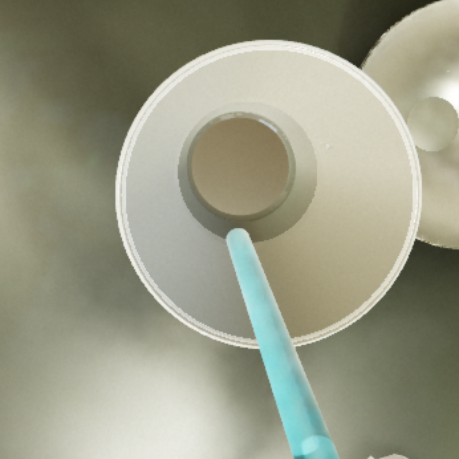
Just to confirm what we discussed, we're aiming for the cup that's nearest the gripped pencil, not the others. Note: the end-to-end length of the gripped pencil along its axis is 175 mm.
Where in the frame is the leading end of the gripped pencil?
[237, 238]

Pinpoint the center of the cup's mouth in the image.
[273, 199]

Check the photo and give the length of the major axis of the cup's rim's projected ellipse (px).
295

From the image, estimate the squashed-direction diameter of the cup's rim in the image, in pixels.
289

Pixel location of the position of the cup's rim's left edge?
[121, 202]

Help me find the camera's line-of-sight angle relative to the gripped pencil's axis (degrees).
20.2

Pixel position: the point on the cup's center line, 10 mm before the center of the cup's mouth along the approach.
[277, 203]

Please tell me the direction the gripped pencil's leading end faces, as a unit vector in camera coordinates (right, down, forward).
[-0.21, -0.32, 0.92]

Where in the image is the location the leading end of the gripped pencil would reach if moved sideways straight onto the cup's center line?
[274, 200]

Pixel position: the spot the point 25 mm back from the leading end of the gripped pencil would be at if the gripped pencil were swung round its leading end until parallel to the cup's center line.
[242, 252]

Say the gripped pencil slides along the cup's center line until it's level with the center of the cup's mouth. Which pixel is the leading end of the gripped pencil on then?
[237, 236]

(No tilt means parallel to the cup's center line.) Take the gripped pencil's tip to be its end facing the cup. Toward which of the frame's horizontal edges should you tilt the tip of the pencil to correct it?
Toward the bottom edge

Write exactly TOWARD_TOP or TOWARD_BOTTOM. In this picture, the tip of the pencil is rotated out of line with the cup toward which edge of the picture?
TOWARD_TOP

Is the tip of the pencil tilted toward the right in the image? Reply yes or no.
no

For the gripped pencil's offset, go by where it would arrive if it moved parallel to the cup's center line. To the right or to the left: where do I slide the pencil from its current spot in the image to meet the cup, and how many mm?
To the right, 11.7 mm

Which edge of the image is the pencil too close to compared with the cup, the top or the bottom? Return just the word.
bottom

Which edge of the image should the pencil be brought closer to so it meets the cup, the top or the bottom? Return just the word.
top
